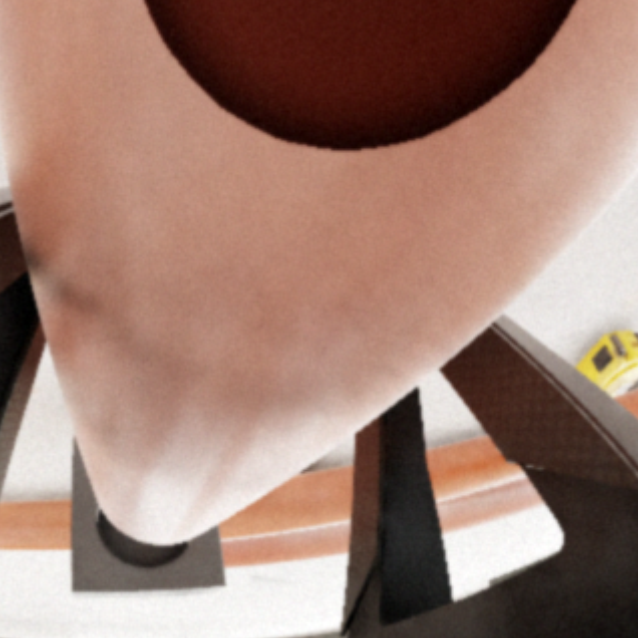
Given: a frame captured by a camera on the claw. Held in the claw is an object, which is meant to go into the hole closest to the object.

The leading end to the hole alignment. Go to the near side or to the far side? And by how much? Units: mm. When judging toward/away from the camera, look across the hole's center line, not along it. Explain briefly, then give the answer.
Leading end at (162, 476), hole at (145, 520)
Gap along the axis ≈ 99.0 mm
Pushed straight in, it lands at (141, 537)
Its miss has a component of 17.8 px to the near side
Scale that way ≈ 1.53 px/mm
Offset = 17.8 / 1.53 = 11.6 mm
Answer: 11.6 mm to the far side
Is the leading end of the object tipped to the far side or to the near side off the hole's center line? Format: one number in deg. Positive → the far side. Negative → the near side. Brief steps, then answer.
If it were straight, the object would be seen about 24° from end-on
It's seen about 13° from end-on
Its back end leans 24 - 13 = 11° to the near side, so its leading end points to the far side
Answer: +11
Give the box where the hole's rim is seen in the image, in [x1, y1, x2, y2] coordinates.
[96, 475, 194, 567]
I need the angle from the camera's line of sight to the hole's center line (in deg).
18
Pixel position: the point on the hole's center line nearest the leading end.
(168, 452)
